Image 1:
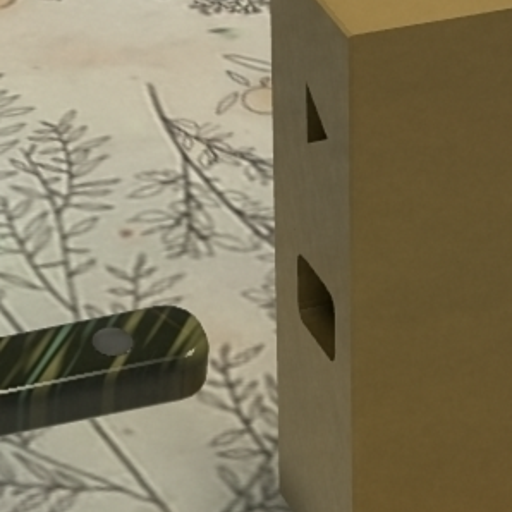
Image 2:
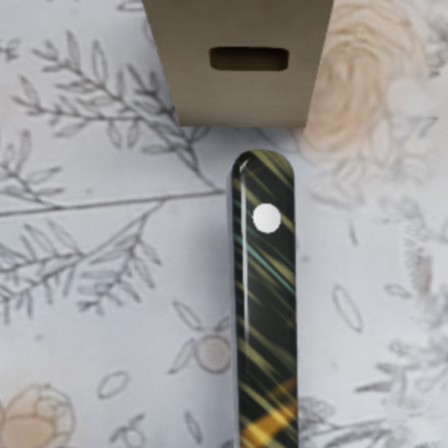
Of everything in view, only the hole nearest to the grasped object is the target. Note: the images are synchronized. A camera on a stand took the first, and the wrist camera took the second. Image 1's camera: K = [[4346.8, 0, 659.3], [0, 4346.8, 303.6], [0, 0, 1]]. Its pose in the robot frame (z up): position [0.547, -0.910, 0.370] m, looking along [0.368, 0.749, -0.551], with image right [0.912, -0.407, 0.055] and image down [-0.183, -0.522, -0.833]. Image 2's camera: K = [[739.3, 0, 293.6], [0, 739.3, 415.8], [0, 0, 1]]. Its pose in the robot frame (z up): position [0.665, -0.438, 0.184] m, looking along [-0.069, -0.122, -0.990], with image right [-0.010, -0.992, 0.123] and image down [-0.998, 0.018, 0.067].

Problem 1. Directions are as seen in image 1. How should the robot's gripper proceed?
Twist the grasped object 14° anticlockwise, as seen from its back end. Shift the grasped object 2 mm toward the top of the picture. Then slide it straight in.
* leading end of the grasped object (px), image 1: (203, 345)
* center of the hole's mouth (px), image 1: (316, 307)
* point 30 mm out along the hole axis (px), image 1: (104, 347)
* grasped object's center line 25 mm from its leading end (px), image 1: (24, 381)
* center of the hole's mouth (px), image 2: (249, 59)
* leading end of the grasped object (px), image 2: (259, 153)
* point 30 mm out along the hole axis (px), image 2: (250, 221)
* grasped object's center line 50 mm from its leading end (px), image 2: (265, 414)
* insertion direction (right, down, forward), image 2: [-0.01, -1.00, -0.07]
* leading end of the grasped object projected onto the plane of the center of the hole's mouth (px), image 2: (258, 62)
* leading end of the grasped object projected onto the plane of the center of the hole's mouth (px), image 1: (320, 323)

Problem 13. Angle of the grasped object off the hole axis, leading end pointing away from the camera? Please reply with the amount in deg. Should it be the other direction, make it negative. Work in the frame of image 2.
0
